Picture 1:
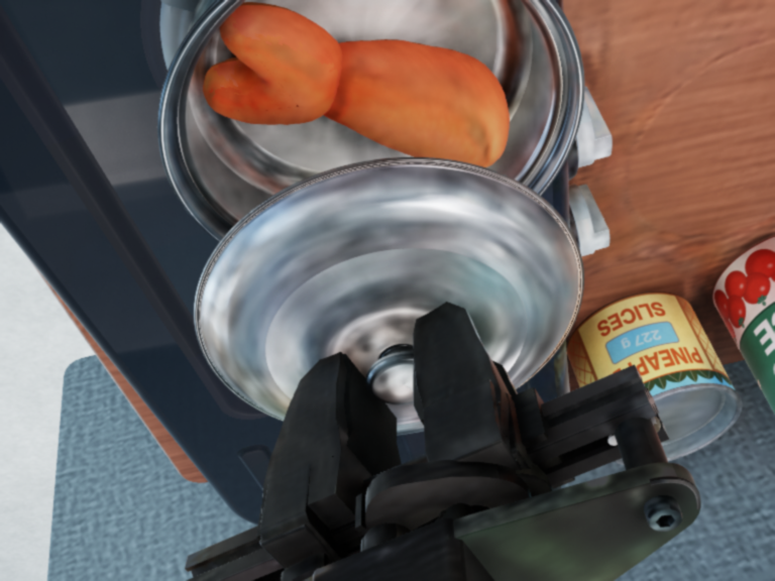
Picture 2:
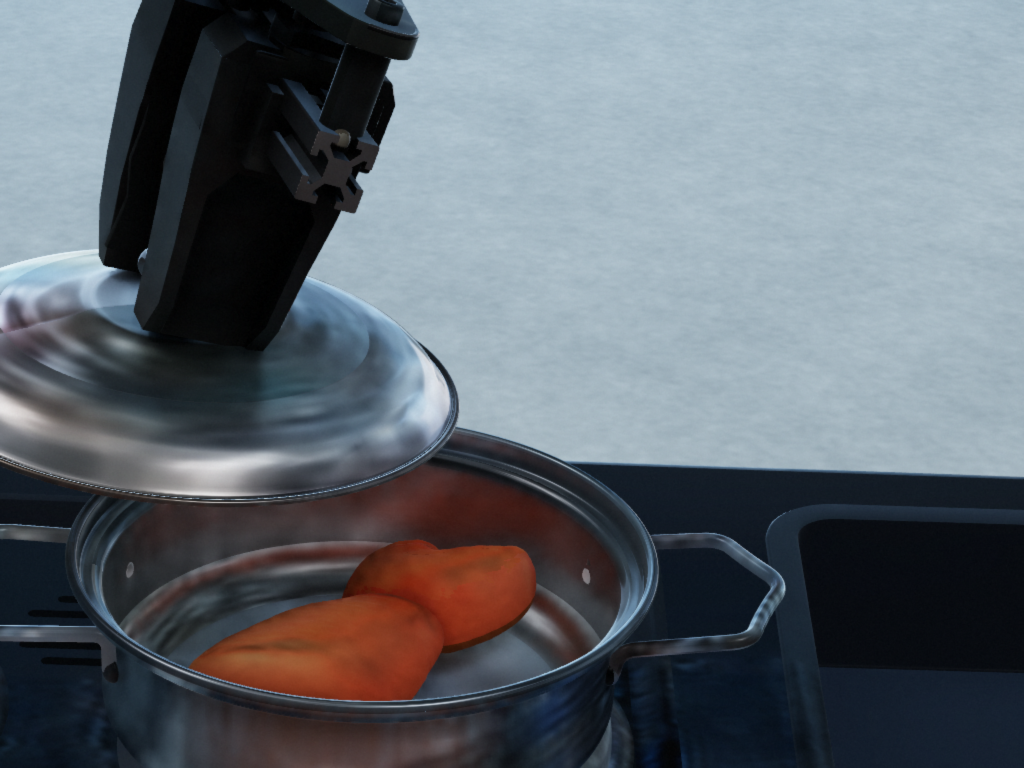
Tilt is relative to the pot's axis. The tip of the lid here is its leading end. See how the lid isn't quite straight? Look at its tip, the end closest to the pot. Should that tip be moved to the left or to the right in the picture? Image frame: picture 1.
Left

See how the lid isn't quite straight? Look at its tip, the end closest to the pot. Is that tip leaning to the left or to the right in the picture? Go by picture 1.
Right

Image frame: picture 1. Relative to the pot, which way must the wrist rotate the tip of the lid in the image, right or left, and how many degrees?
Left, 2 degrees

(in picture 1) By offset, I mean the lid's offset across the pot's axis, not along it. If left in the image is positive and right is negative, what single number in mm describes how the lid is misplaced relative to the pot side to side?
+7 mm

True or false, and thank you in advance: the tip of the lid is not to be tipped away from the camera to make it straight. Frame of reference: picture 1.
True

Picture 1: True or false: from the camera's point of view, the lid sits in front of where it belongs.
False

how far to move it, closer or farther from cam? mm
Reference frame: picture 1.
closer, 32 mm

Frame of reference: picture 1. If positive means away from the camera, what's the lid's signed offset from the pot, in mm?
+32 mm
